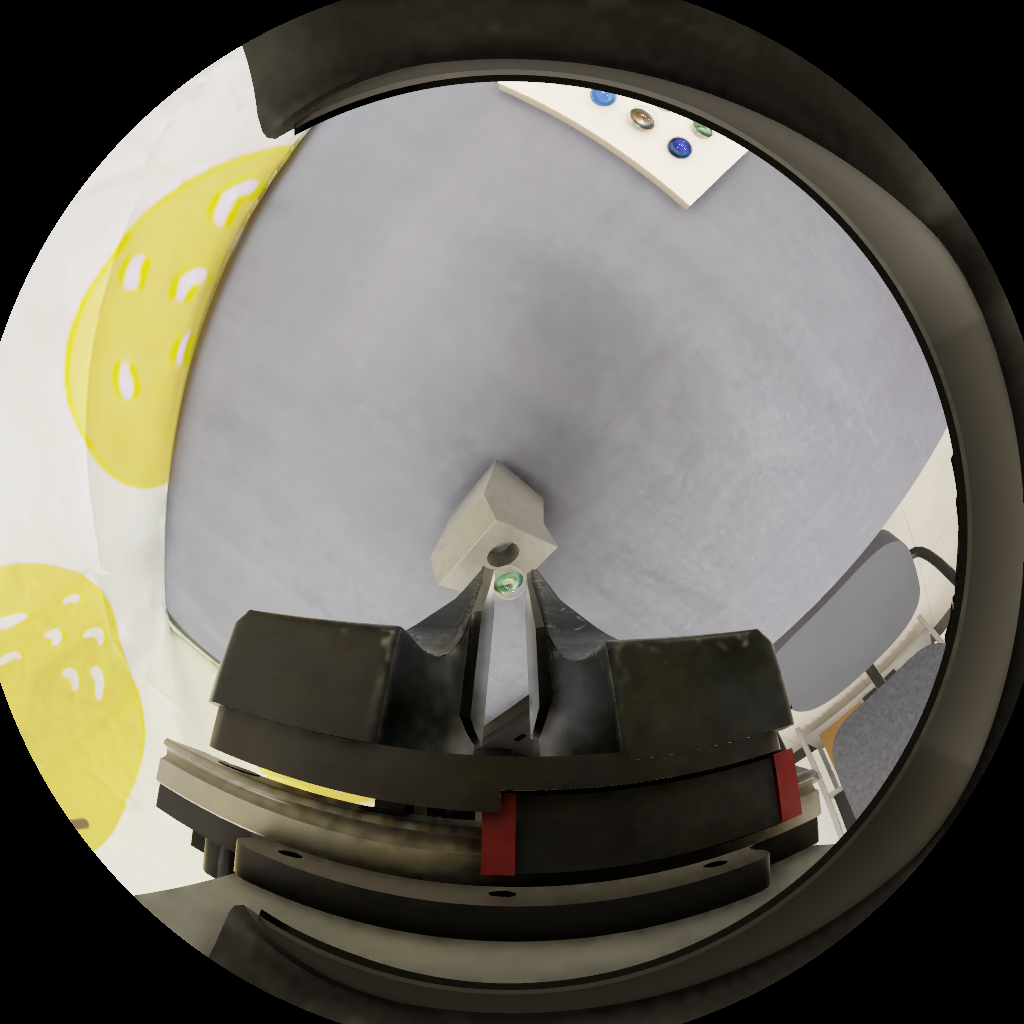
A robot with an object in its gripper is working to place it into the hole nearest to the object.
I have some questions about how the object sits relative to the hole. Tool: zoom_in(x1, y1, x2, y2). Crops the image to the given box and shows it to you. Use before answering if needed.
zoom_in(440, 520, 540, 620)
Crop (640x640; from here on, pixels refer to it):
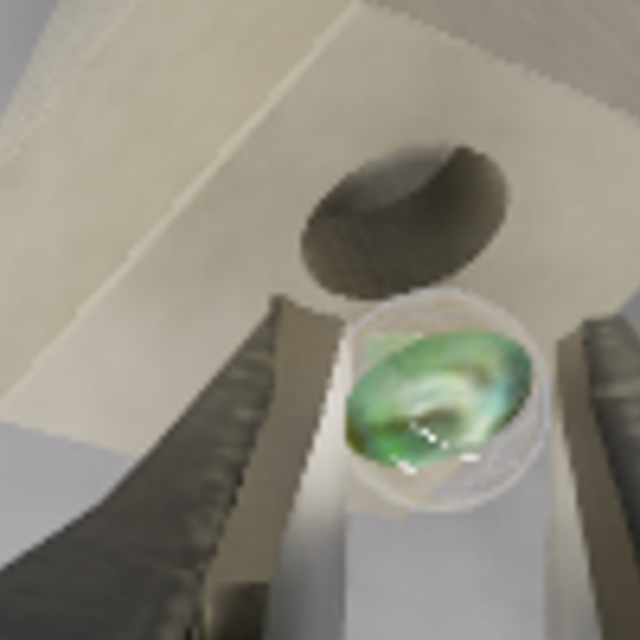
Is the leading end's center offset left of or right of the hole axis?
Left
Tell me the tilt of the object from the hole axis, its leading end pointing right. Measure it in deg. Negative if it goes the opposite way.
1
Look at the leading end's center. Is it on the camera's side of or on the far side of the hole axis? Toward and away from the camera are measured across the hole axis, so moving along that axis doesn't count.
Camera's side
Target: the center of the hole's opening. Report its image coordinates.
[405, 224]
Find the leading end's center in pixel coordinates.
[403, 320]
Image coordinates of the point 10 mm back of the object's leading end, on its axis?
[453, 436]
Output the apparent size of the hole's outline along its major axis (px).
220
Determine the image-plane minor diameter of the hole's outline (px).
138
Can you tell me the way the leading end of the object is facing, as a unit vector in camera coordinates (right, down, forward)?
[-0.32, -0.62, 0.72]
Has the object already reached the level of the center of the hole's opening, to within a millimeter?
No
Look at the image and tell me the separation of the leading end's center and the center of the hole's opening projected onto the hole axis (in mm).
8.5
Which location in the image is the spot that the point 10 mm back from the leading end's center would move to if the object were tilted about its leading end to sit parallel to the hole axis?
[457, 437]
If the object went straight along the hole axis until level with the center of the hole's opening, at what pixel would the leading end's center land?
[361, 226]
